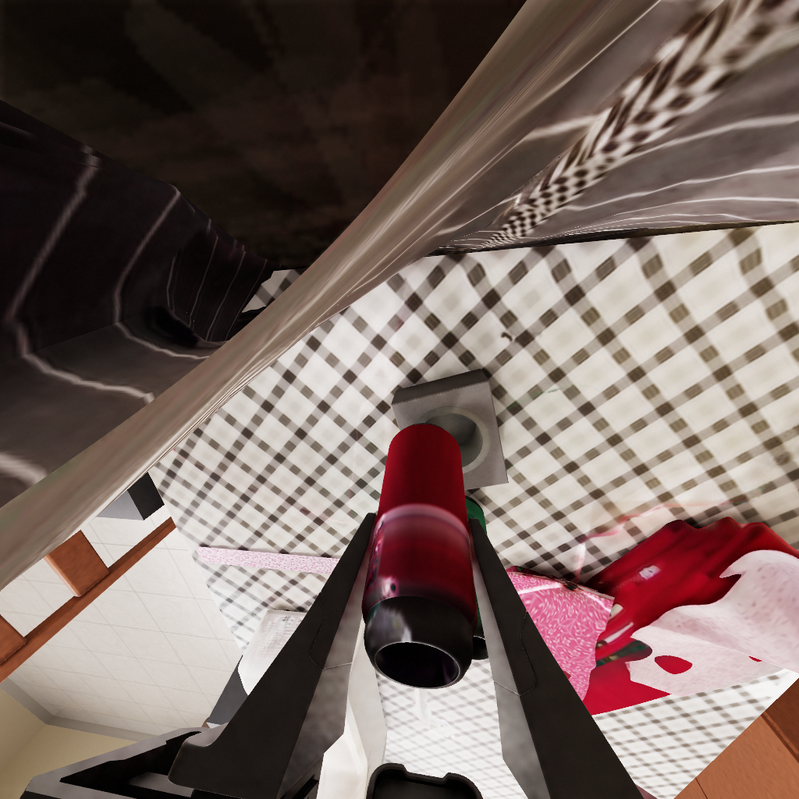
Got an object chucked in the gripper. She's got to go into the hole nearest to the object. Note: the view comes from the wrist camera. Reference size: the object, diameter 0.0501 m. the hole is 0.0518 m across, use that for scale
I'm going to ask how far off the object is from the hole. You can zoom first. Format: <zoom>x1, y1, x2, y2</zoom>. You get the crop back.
<zoom>150, 340, 530, 720</zoom>
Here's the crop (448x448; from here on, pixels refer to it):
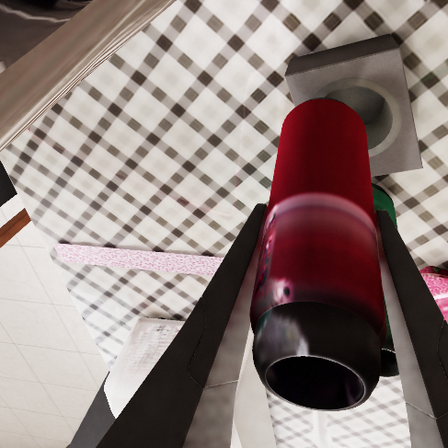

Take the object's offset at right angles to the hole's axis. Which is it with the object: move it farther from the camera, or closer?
Move it farther from the camera, 7 mm.

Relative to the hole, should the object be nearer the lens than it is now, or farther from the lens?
Farther

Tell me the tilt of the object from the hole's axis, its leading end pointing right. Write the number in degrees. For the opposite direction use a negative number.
-0.1

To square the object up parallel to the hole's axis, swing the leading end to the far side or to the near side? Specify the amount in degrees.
Far side, 0.6°

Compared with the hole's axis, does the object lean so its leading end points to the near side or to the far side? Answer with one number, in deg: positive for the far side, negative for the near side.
-0.6

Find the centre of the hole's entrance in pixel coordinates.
[353, 120]

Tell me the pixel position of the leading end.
[323, 129]

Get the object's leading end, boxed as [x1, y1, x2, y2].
[287, 96, 360, 158]

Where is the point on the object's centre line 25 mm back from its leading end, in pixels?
[322, 155]

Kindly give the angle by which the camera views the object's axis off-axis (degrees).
33.4°

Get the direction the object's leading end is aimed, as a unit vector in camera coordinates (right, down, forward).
[0.11, -0.37, 0.92]

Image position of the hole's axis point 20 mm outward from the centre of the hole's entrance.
[355, 137]

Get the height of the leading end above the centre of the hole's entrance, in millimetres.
20 mm

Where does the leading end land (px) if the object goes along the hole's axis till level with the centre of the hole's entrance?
[324, 113]
